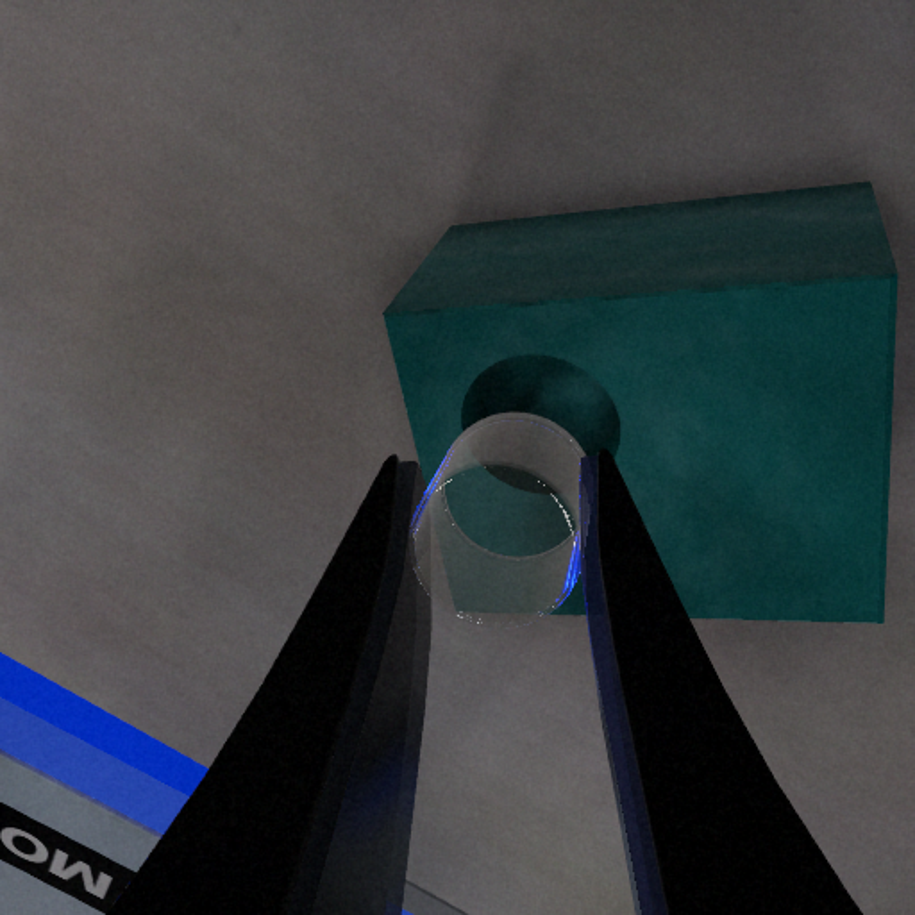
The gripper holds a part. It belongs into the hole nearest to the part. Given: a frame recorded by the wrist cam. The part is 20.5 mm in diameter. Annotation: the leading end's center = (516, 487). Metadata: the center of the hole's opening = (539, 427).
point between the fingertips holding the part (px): (503, 477)
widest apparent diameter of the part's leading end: 154 px
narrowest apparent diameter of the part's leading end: 147 px
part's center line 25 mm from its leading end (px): (494, 548)
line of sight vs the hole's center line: 32°
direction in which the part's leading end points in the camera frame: [0.15, -0.23, 0.96]
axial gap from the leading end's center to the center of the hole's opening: 6.4 mm
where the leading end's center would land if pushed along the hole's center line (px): (525, 462)
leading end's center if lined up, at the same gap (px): (530, 452)
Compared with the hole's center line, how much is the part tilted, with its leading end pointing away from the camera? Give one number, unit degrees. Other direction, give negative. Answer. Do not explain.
20
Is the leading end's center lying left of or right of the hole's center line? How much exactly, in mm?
left, 0.1 mm
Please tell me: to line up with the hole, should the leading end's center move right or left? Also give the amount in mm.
right, 0.1 mm
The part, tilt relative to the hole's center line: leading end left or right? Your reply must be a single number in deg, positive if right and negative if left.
0
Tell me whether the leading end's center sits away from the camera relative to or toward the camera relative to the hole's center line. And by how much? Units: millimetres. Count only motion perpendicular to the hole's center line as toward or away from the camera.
away, 6.1 mm
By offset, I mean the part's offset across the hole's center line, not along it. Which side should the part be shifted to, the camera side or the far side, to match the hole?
The camera side, 6.1 mm.
